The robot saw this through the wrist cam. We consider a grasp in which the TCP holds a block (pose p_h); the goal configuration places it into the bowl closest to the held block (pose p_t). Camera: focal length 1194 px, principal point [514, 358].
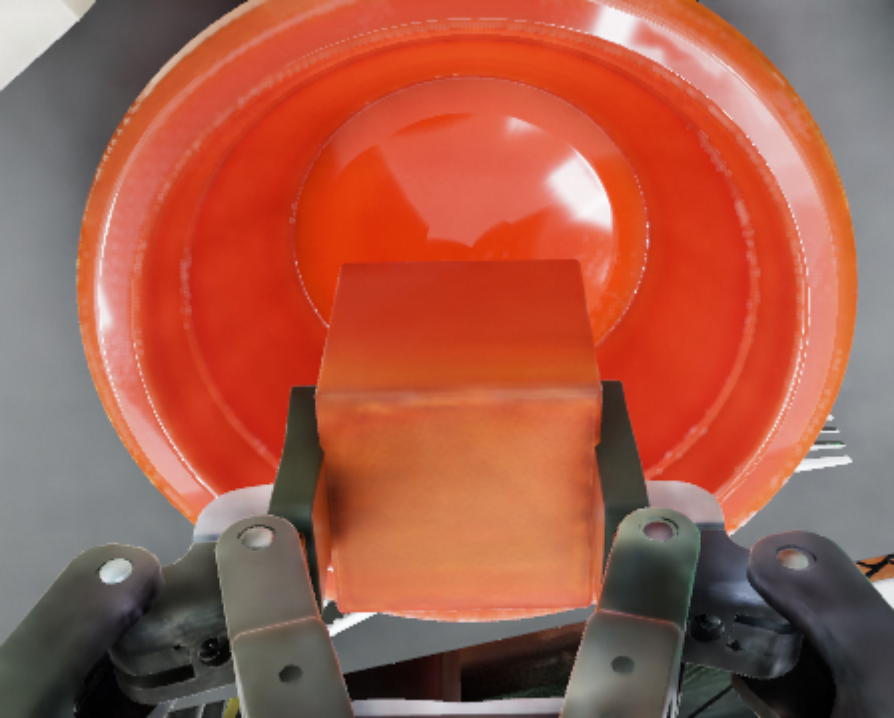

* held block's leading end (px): [463, 363]
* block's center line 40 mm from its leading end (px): [462, 487]
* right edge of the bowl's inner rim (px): [795, 343]
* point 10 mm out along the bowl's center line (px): [472, 371]
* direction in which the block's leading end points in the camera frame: [-0.03, -0.53, 0.85]
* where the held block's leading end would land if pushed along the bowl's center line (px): [463, 296]
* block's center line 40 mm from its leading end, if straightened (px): [464, 490]

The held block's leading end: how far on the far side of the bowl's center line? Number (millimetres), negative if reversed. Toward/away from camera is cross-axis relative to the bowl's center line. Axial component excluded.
-13.3

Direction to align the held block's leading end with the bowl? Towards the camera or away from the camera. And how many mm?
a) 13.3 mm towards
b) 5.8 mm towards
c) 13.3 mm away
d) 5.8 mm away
c

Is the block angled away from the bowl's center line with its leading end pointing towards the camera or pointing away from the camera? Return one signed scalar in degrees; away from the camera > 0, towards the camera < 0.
1.0

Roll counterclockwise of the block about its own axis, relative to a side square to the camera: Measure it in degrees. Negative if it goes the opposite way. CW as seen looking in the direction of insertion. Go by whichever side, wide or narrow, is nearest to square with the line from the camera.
1.7

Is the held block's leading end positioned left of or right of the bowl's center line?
left

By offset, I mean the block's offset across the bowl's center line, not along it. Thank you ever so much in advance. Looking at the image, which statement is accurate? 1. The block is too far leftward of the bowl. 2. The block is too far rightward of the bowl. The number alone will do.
1
